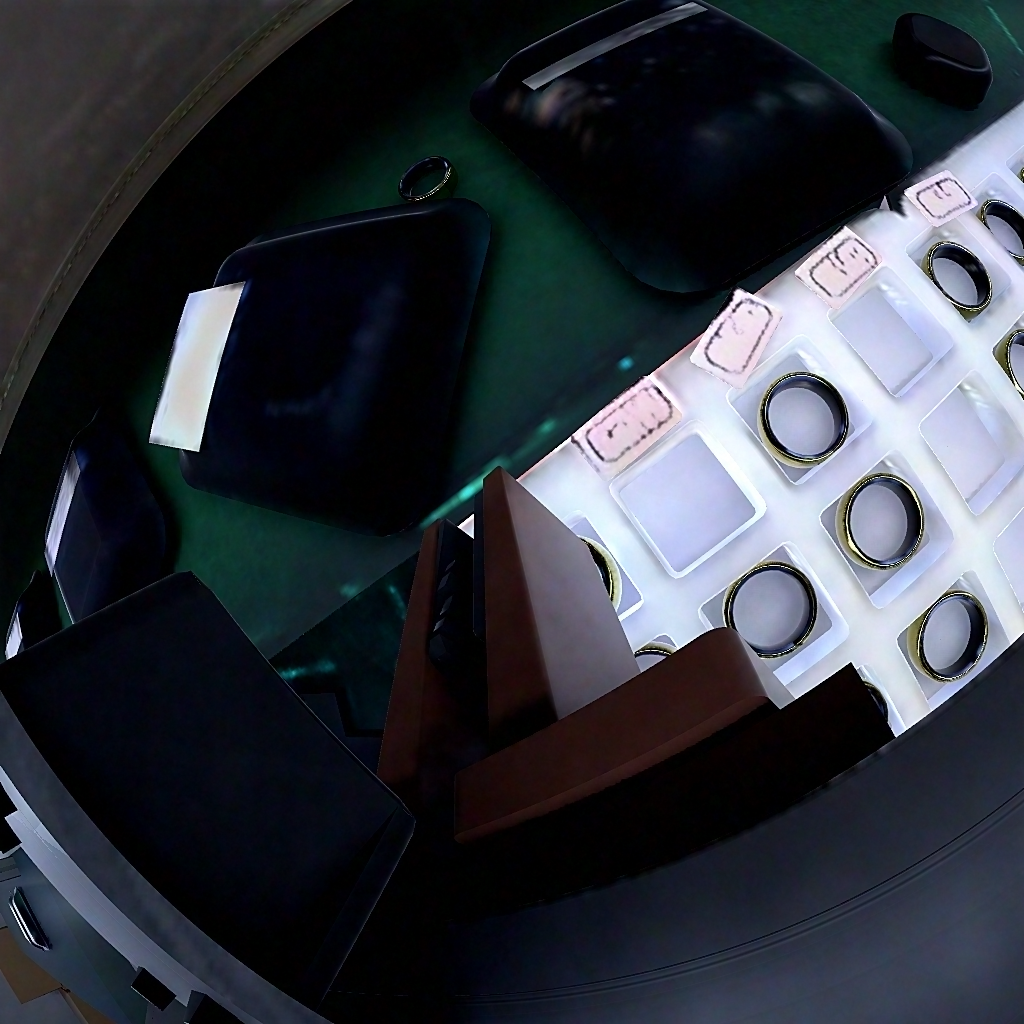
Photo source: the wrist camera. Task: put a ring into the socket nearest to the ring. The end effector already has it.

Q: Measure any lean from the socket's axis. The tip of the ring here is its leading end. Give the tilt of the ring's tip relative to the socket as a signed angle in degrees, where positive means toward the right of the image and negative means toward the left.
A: +7.3°
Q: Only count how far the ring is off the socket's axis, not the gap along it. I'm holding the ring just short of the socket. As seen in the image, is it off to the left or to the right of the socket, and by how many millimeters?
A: To the right, 3.1 mm
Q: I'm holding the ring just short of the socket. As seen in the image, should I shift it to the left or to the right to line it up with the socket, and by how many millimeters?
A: To the left, 3.1 mm
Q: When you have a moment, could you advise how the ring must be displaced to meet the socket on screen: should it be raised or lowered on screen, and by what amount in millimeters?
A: Lowered, 0.6 mm
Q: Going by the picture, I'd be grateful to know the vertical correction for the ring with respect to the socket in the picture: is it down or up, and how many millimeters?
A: Down, 0.6 mm
